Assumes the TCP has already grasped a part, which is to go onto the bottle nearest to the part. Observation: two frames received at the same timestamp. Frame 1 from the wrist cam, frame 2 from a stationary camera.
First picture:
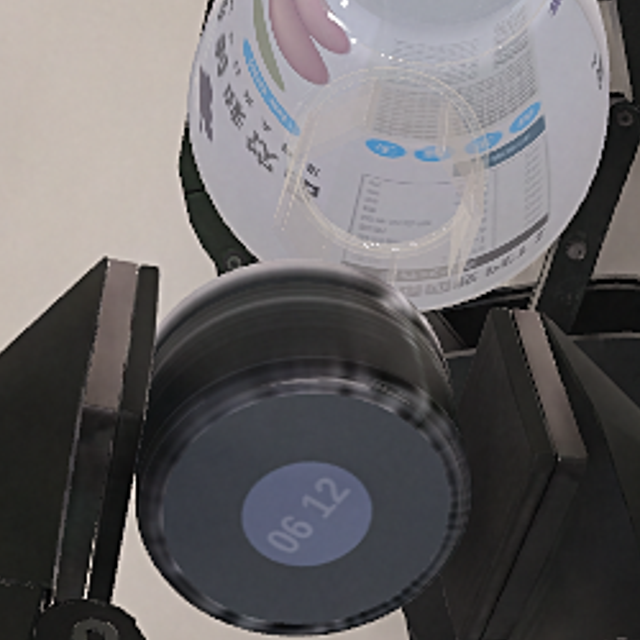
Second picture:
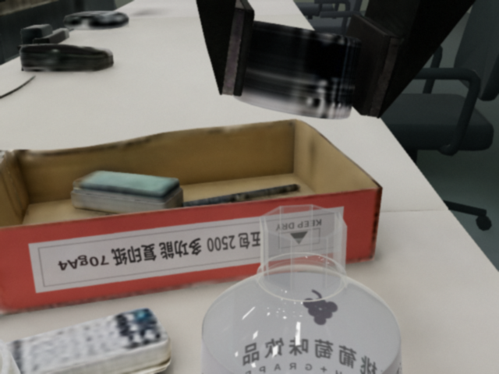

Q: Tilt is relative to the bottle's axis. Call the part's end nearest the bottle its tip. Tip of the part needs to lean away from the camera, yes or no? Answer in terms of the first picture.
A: No
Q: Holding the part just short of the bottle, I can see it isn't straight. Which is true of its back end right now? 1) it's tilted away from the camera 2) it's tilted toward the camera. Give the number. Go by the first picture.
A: 2
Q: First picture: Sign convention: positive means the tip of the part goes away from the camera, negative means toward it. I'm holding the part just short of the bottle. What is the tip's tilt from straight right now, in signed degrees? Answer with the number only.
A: 5
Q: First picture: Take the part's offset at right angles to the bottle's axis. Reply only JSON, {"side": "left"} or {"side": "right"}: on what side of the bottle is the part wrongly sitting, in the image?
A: {"side": "left"}
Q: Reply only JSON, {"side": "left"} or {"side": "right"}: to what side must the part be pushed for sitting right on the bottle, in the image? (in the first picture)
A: {"side": "right"}
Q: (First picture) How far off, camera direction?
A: 3.8 mm too far from the camera.
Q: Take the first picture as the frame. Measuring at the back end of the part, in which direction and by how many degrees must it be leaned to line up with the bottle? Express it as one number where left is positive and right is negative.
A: +12°
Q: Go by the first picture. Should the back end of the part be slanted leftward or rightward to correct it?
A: It should be slanted leftward.
